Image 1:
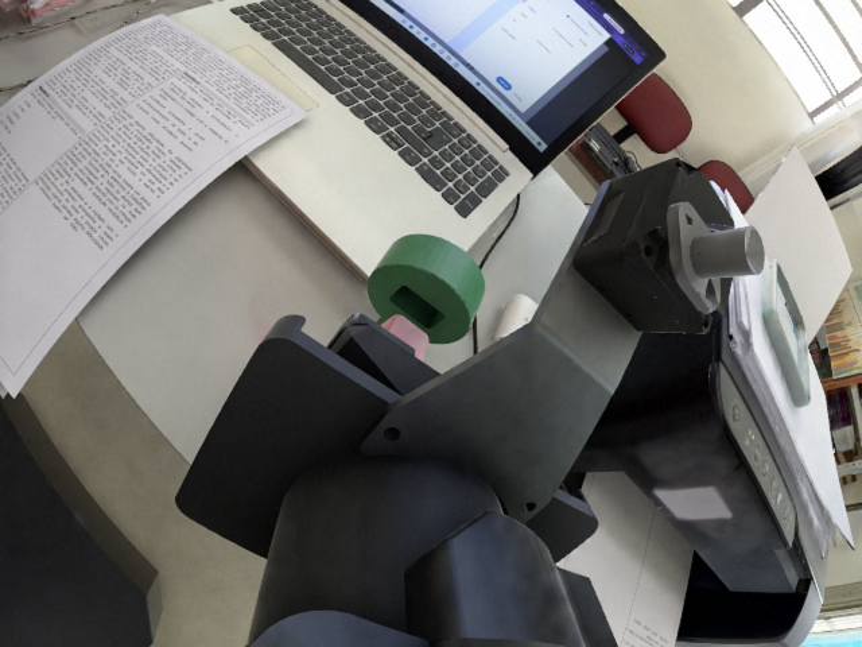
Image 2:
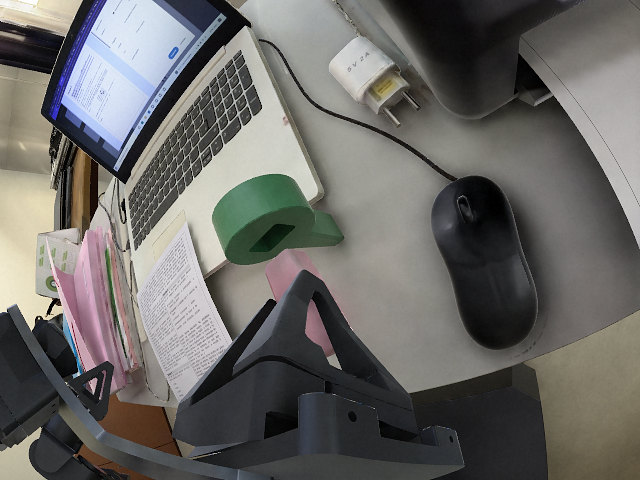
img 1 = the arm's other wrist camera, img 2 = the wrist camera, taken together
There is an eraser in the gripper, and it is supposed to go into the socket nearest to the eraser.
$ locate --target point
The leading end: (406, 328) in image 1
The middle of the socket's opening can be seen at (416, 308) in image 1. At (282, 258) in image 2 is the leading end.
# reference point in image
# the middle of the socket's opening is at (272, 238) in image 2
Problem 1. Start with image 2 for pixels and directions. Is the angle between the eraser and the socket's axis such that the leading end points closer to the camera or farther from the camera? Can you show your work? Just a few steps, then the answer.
If it were straight, the eraser would be seen about 69° from end-on
It's seen about 64° from end-on
Its tail end leans 69 - 64 = 5° closer to the camera, so its leading end points farther from the camera
Answer: farther
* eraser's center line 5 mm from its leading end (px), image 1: (402, 336)
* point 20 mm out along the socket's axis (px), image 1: (400, 337)
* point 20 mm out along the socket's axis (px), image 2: (286, 267)
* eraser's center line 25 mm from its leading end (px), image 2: (302, 295)
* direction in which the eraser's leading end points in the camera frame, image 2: [-0.46, -0.78, 0.42]
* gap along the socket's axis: 13.8 mm
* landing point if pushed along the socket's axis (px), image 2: (272, 238)
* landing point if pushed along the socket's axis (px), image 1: (417, 308)

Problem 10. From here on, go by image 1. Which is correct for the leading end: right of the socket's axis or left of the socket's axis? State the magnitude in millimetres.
0.4 mm right
